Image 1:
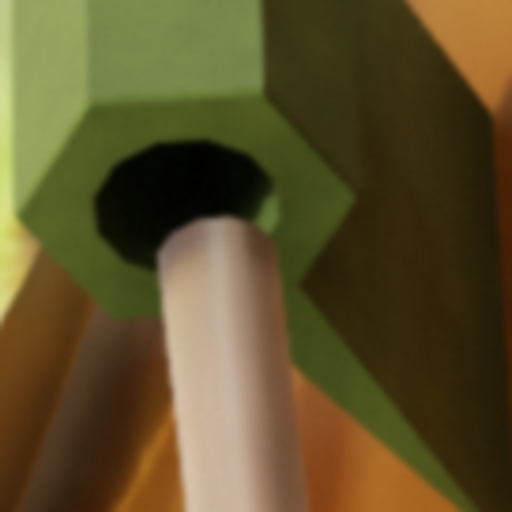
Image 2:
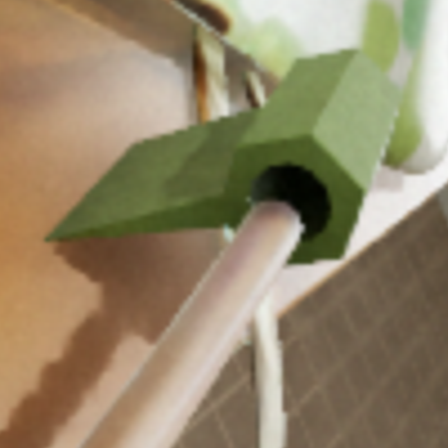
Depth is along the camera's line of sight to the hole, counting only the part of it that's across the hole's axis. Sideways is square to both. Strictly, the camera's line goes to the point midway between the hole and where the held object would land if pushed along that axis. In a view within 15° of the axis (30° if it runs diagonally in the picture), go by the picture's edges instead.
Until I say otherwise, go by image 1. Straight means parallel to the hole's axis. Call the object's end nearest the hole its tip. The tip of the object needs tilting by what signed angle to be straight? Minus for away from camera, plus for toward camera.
-3.3°
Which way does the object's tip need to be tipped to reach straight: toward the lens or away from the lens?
Away from the lens, by 3.3°.
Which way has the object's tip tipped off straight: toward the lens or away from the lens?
Toward the lens, by 3.3°.
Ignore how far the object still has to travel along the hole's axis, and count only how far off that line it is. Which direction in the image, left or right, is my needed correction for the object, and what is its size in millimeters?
Left, 2 mm
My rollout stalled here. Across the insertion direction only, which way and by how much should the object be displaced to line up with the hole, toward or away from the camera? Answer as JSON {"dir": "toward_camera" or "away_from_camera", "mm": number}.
{"dir": "toward_camera", "mm": 1}
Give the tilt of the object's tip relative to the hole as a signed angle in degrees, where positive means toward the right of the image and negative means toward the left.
-3.3°
